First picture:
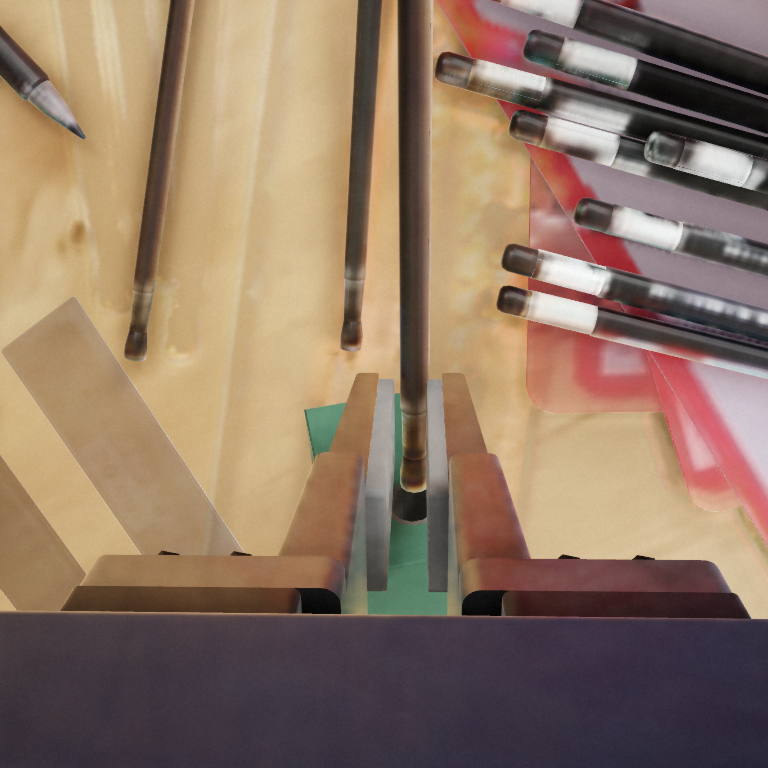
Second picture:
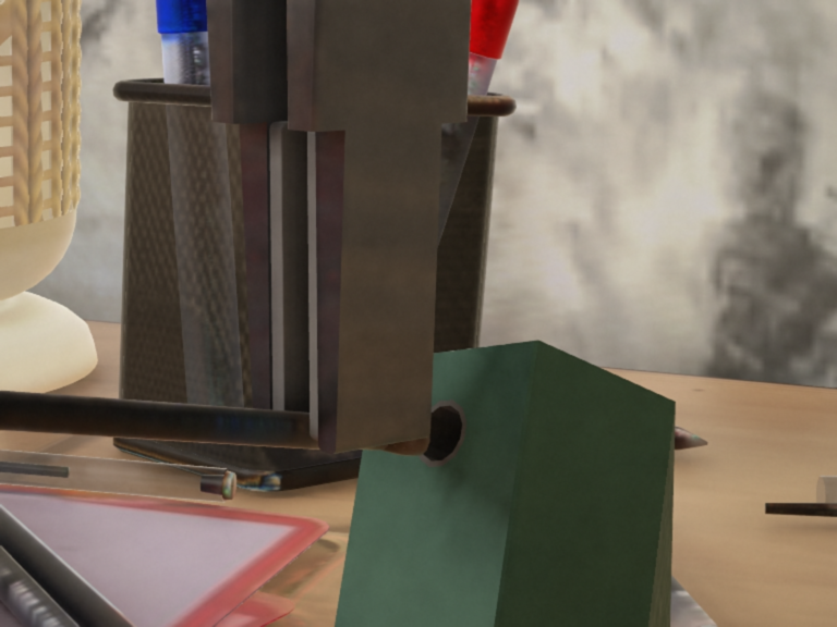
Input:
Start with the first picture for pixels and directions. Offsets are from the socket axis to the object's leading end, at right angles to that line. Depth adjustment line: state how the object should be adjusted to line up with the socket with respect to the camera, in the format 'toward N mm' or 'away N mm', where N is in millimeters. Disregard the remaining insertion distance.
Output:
toward 2 mm

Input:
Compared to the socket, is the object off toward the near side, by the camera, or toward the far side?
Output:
Toward the far side, 2 mm.

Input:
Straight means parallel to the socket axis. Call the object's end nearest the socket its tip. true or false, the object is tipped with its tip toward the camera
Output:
true
